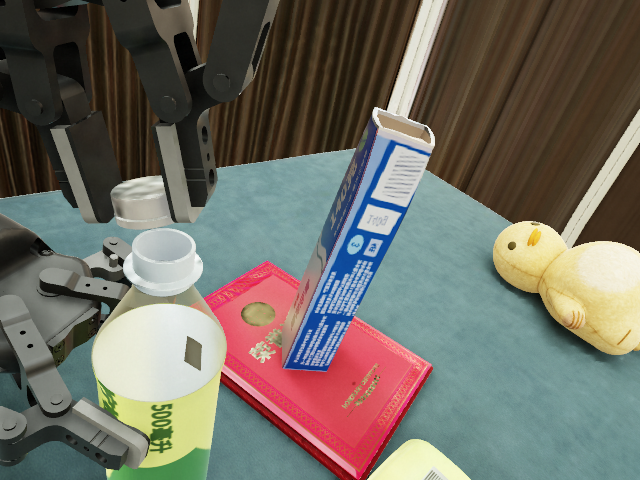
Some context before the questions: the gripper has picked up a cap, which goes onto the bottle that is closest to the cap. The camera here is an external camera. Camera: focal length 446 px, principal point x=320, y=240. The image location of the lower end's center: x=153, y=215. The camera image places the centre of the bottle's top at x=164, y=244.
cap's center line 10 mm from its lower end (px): x=148, y=191
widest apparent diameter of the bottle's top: 64 px
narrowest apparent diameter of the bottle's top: 36 px
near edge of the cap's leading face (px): x=151, y=228
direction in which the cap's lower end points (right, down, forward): [0.04, 0.90, 0.44]
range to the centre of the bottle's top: 19.5 cm
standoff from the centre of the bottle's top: 1.26 cm
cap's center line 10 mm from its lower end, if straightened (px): x=154, y=193
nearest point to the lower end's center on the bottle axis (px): x=165, y=219
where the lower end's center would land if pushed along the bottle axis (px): x=153, y=240

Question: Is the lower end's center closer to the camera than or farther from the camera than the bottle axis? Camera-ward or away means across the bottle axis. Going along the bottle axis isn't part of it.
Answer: farther

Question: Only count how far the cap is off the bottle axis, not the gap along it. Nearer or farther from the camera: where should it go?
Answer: nearer

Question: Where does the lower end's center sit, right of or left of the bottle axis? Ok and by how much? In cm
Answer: left, 0.43 cm

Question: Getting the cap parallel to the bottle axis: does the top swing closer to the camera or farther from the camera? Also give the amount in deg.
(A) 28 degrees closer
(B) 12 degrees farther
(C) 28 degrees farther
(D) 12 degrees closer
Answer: D

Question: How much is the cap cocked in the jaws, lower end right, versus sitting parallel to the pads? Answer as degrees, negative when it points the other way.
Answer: 0

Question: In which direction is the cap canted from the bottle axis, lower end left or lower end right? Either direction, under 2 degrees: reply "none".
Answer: right

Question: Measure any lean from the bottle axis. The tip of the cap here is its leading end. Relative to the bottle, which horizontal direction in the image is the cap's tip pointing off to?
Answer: Right
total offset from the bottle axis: 0.50 cm
